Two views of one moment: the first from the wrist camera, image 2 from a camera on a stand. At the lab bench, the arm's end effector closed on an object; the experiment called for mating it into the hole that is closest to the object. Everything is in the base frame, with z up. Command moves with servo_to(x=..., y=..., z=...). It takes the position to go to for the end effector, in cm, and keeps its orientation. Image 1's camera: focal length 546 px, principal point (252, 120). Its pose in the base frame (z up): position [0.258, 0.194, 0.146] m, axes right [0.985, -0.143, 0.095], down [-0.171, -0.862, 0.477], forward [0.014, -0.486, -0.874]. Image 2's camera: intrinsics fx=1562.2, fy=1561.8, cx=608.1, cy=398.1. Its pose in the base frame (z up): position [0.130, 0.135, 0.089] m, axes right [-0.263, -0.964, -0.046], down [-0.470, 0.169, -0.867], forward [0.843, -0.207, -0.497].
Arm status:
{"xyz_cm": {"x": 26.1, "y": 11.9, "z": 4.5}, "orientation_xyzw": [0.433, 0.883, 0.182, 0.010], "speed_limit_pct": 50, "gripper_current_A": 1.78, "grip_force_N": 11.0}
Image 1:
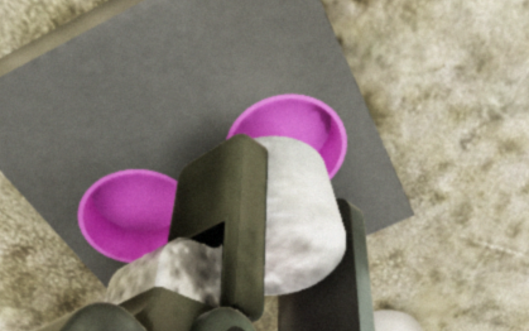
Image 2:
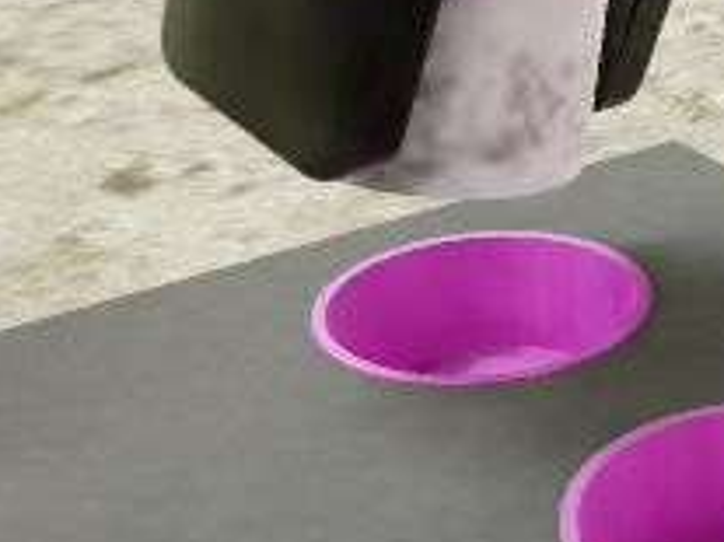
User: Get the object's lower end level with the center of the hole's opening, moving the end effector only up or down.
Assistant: servo_to(x=26.1, y=11.9, z=2.5)

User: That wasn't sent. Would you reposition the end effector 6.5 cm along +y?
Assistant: servo_to(x=26.1, y=18.4, z=4.5)
